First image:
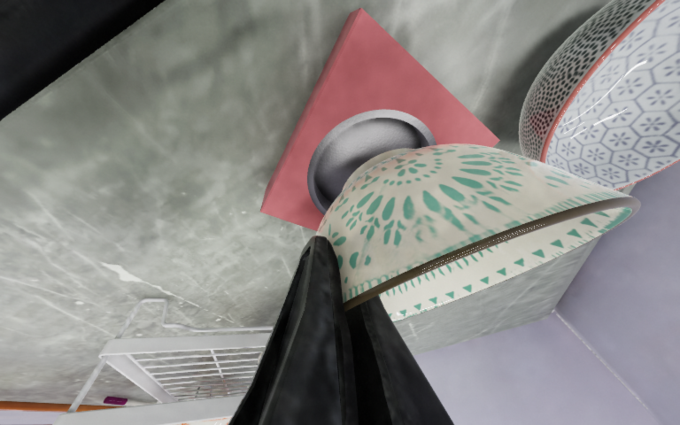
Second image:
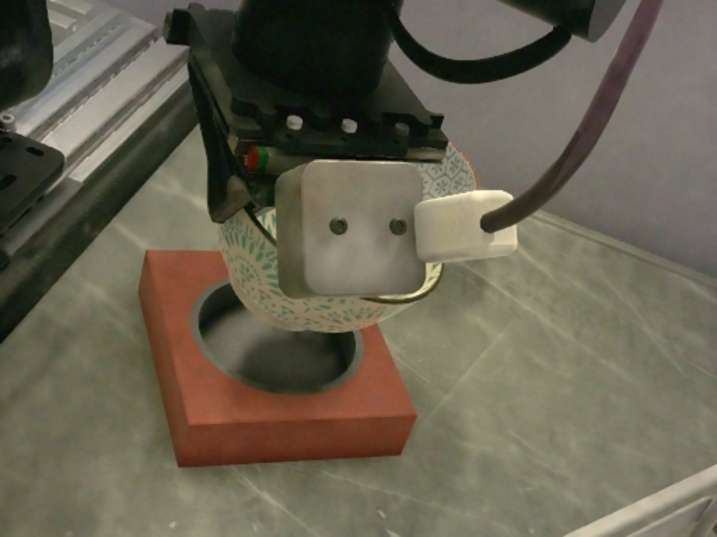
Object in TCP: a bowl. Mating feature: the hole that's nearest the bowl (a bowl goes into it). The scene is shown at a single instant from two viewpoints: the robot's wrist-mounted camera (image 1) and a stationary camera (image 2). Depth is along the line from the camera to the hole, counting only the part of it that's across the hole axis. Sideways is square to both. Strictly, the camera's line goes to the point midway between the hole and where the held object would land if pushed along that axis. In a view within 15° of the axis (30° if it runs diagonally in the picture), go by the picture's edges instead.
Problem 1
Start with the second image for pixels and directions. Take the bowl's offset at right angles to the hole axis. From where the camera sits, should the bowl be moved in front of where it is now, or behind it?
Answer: in front

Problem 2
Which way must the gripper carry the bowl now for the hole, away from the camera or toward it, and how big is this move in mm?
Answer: Toward the camera, 5 mm.

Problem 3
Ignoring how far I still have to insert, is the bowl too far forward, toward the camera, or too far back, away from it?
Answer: It's too far back.

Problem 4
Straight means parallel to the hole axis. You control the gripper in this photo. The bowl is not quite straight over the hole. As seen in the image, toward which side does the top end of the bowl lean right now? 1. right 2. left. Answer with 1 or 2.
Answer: 1

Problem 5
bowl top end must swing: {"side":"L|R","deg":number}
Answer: {"side":"L","deg":17}

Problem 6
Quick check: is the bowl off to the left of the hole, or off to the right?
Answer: It's off to the left.

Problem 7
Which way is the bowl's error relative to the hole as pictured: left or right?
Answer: Left

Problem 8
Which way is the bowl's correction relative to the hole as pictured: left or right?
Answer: Right
